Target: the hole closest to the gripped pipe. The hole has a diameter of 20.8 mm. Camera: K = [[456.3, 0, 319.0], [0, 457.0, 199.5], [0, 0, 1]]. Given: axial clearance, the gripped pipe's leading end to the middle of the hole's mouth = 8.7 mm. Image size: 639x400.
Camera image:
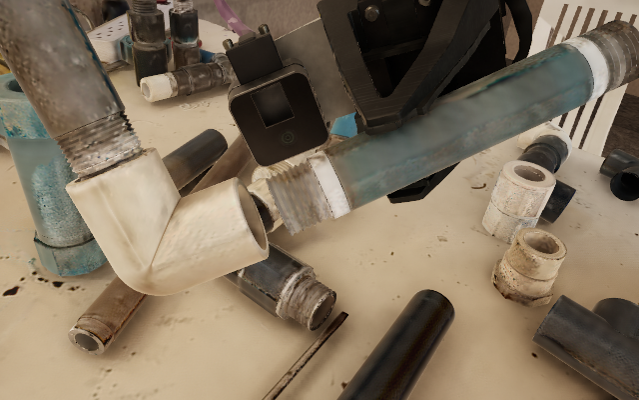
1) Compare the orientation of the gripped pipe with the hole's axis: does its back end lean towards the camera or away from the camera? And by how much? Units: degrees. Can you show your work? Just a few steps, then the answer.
Leading end at (278, 207)
50 mm back along its center line: (422, 141)
If it were straight, that would be at (429, 149)
The difference has a component of 2.6 px away from the camera
At about 0.7 px/mm, that's 2.6 / 0.7 = 3.7 mm
Its back end leans asin(3.7 / 50) = 4° that way, so its leading end points towards the camera
So: Away, 4°

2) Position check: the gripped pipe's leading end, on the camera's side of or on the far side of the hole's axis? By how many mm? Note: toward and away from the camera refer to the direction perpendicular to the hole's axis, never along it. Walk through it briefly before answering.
Leading end at (278, 207), hole at (252, 217)
Gap along the axis ≈ 8.7 mm
Pushed straight in, it lands at (252, 217)
Its miss has a component of 0.0 px towards the camera
Scale that way ≈ 0.61 px/mm
Offset = 0.0 / 0.61 = 0.0 mm
So: 0.0 mm

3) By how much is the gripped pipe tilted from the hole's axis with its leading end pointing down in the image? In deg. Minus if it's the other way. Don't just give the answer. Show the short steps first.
Leading end at (278, 207)
50 mm back along its center line: (422, 141)
If it were straight, that would be at (429, 149)
The difference has a component of 9.5 px up in the image
At about 3.21 px/mm, that's 9.5 / 3.21 = 3.0 mm
Its back end leans asin(3.0 / 50) = 3° that way, so its leading end points down in the image
So: +3

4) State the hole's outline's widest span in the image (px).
67 px

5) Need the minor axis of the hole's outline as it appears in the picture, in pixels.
13 px

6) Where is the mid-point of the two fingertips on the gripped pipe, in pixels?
(396, 159)

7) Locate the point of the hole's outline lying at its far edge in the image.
(258, 215)

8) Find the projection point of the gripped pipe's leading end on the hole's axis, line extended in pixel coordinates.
(278, 207)

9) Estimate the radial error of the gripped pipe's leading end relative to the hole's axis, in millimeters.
0.1 mm
